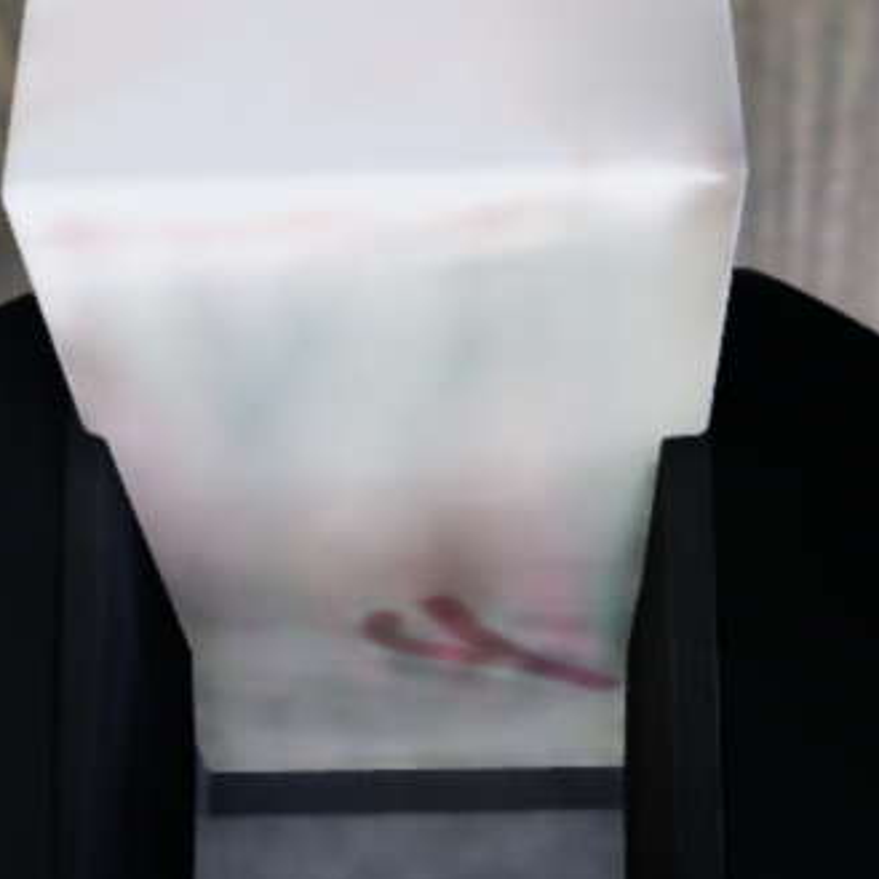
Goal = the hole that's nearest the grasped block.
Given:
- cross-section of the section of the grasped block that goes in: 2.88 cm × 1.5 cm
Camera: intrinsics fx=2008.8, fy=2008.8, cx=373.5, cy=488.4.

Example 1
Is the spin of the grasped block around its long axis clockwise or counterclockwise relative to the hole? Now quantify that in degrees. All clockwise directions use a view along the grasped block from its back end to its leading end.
0°
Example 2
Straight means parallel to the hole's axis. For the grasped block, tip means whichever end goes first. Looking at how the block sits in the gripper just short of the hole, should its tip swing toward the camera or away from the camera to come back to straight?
Its tip should swing 7° away from the camera.
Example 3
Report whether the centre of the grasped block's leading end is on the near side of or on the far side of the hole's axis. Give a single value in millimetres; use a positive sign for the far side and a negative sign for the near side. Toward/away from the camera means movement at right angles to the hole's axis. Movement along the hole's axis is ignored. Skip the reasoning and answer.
0
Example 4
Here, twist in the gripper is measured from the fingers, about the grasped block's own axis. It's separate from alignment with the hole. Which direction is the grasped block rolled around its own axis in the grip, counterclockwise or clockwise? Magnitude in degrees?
counterclockwise, 1°
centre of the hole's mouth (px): (430,671)
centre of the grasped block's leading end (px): (428,665)
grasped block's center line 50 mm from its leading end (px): (387,185)
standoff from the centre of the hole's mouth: 1 mm
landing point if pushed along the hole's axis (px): (429,671)
